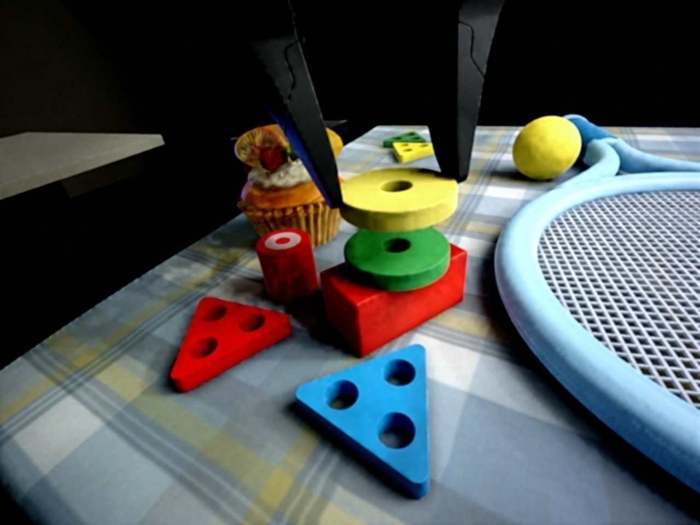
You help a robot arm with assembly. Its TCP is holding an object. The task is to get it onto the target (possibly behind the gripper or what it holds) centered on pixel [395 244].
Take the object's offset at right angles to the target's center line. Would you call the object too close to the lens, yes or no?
Yes
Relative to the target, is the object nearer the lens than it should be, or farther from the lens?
Nearer
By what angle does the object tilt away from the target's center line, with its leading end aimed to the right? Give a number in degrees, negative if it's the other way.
0
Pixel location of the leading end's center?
[396, 205]
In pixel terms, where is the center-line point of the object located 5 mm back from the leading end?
[395, 193]
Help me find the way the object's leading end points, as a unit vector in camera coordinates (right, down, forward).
[0.10, 0.84, 0.54]
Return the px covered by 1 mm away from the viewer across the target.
1.2
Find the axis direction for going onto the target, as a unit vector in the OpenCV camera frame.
[0.10, 0.84, 0.53]
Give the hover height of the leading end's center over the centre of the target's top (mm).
19.0 mm
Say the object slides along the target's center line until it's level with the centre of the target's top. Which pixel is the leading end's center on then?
[397, 248]
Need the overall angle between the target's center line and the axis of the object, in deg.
0°
